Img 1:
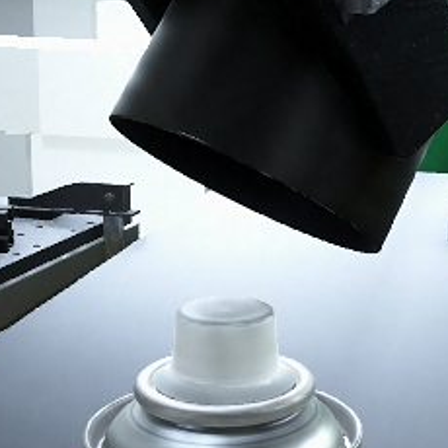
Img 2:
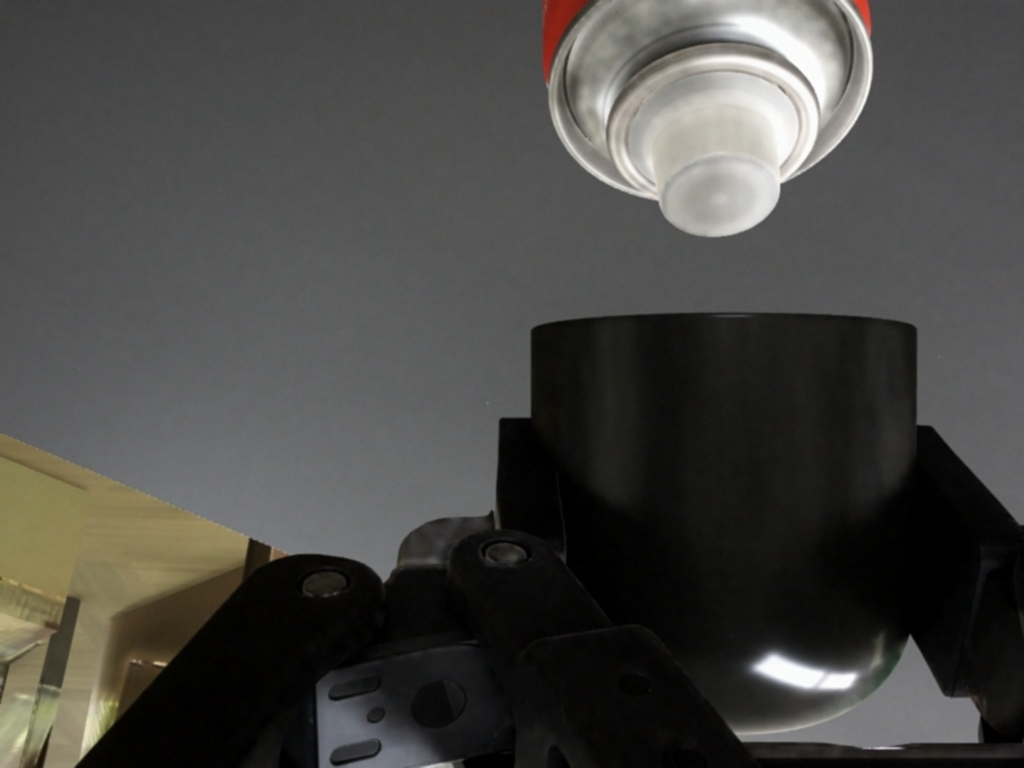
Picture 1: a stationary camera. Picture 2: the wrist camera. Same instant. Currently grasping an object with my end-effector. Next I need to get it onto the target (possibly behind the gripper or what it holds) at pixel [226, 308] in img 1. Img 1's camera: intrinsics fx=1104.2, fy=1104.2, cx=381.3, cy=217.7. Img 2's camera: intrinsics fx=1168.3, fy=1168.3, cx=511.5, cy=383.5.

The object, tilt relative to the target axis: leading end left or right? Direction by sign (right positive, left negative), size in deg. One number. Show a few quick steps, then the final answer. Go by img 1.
Leading end at (245, 188)
20 mm back along its center line: (295, 88)
If it were straight, that would be at (246, 73)
The difference has a component of 50.4 px right
At about 5.78 px/mm, that's 50.4 / 5.78 = 8.7 mm
Its back end leans asin(8.7 / 20) = 26° that way, so its leading end points left
Answer: -26
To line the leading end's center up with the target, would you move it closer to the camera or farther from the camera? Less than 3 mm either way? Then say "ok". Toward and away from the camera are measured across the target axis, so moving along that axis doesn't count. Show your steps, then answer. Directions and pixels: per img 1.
Img 1: leading end at (245, 188), target at (226, 308)
Img 2: leading end at (718, 331), target at (719, 200)
Let g be the gap along the axis, d the offset away from img 1's camera, and s the offset to the right in img 1
s ≈ 3.2 mm
In img 1 it looks 20.8 mm out along the axis: 0.96 g + 0.29 d = 20.8
In img 2 it looks -2.0 mm across the axis (right is positive): 0.7 d - 0.72 s = -2.0
Solving: g = 21.5 mm, d = 0.4 mm
Answer: ok
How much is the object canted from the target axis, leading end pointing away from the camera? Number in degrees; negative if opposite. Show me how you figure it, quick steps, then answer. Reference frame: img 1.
If it were straight, the object would be seen about 79° from end-on
It's seen about 97° from end-on
Its back end leans 97 - 79 = 18° farther from the camera, so its leading end points closer to the camera
Answer: -18
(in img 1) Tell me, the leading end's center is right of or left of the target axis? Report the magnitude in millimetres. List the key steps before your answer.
Leading end at (245, 188), target at (226, 308)
Gap along the axis ≈ 21.7 mm
Pushed straight on, it lands at (244, 307)
Its miss has a component of 18.0 px right
Scale that way ≈ 5.66 px/mm
Offset = 18.0 / 5.66 = 3.2 mm
Answer: right, 3.2 mm
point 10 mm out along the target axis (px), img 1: (226, 253)
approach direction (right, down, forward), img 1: [-0.03, 0.98, 0.21]
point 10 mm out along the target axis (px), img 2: (725, 253)
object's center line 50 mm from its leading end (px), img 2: (717, 695)
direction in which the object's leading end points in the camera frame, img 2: [0.01, -1.00, 0.04]
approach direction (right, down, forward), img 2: [0.02, -0.83, 0.56]
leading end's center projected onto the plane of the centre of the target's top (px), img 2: (706, 213)
